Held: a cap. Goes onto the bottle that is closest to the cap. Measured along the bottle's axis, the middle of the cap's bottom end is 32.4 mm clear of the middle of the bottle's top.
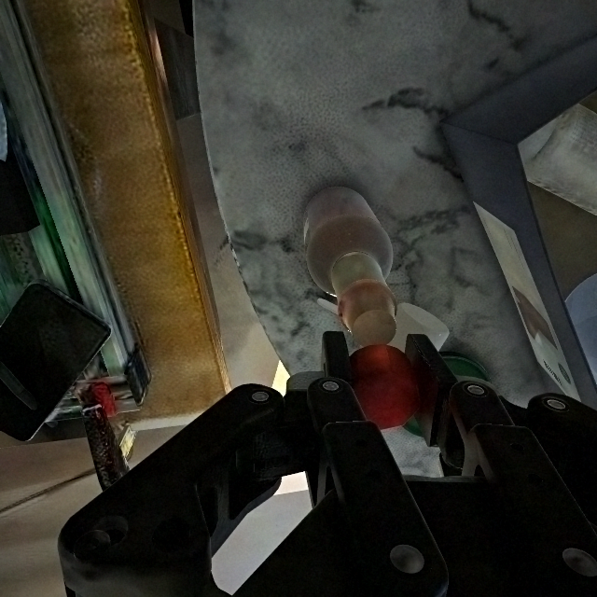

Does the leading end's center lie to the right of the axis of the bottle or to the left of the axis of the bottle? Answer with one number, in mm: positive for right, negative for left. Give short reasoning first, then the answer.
Leading end at (376, 373), bottle at (374, 329)
Gap along the axis ≈ 32.4 mm
Pushed straight on, it lands at (363, 328)
Its miss has a component of 10.3 px left
Scale that way ≈ 2.5 px/mm
Offset = 10.3 / 2.5 = 4.1 mm
Answer: -4.1
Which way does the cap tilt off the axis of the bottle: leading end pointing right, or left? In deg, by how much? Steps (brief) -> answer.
Leading end at (376, 373)
10 mm back along its center line: (380, 393)
If it were straight, that would be at (381, 390)
The difference has a component of 1.5 px left
At about 3.12 px/mm, that's 1.5 / 3.12 = 0.5 mm
Its rear end leans asin(0.5 / 10) = 3° that way, so its leading end points right
Answer: 3 degrees right
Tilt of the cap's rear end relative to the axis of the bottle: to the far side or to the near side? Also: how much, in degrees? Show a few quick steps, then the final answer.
Leading end at (376, 373)
10 mm back along its center line: (380, 393)
If it were straight, that would be at (381, 390)
The difference has a component of 2.6 px to the far side
At about 2.56 px/mm, that's 2.6 / 2.56 = 1.0 mm
Its rear end leans asin(1.0 / 10) = 6° that way, so its leading end points to the near side
Answer: 6 degrees to the far side
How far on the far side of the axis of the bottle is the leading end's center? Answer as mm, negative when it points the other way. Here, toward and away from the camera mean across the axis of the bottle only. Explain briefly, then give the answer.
Leading end at (376, 373), bottle at (374, 329)
Gap along the axis ≈ 32.4 mm
Pushed straight on, it lands at (363, 328)
Its miss has a component of 4.2 px to the near side
Scale that way ≈ 2.17 px/mm
Offset = 4.2 / 2.17 = 1.9 mm
Answer: -1.9
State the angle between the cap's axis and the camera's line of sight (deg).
41
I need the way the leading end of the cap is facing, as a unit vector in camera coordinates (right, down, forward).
[0.00, -0.51, 0.86]
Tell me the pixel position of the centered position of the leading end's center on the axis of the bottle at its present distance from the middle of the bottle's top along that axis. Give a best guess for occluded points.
(389, 374)
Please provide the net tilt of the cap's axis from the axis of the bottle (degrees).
6
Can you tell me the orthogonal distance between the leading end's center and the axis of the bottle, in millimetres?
4.6
